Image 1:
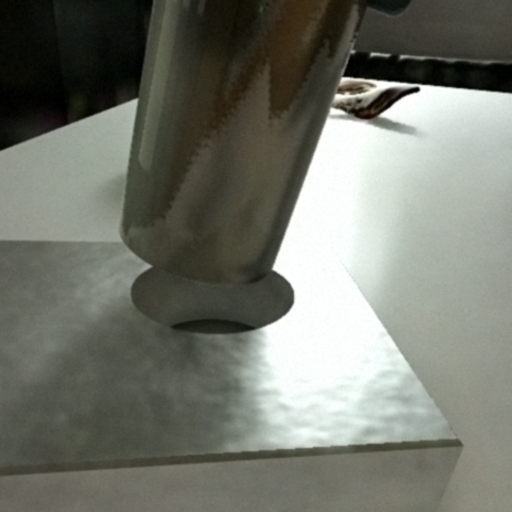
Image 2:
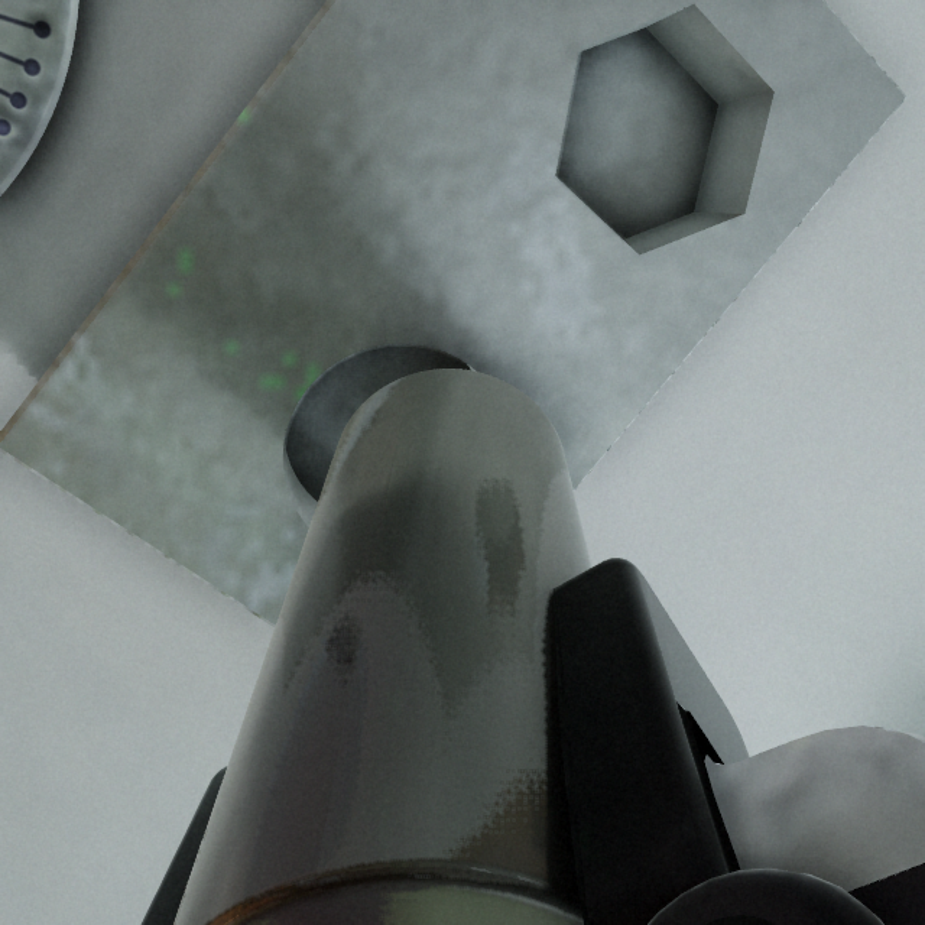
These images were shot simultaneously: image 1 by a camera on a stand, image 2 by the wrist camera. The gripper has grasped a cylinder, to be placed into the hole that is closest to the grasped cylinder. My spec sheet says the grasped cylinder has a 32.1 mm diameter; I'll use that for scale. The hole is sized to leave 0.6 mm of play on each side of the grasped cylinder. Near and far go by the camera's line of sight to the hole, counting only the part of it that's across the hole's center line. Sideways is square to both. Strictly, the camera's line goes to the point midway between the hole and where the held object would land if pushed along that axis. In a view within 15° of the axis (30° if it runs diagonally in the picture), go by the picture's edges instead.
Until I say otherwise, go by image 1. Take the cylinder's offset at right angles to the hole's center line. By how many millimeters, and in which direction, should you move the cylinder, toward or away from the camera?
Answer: 5 mm toward the camera
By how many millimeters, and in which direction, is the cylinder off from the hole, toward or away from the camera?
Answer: 5 mm away from the camera
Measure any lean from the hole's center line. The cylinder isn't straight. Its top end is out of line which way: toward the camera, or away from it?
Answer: toward
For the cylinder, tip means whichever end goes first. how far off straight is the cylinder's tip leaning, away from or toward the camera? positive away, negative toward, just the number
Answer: +3°
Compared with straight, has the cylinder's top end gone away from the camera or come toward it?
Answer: Toward
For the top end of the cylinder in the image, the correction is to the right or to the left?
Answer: left
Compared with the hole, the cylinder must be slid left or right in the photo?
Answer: Right
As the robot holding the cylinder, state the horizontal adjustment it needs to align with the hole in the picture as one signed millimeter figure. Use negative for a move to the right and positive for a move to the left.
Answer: -3 mm
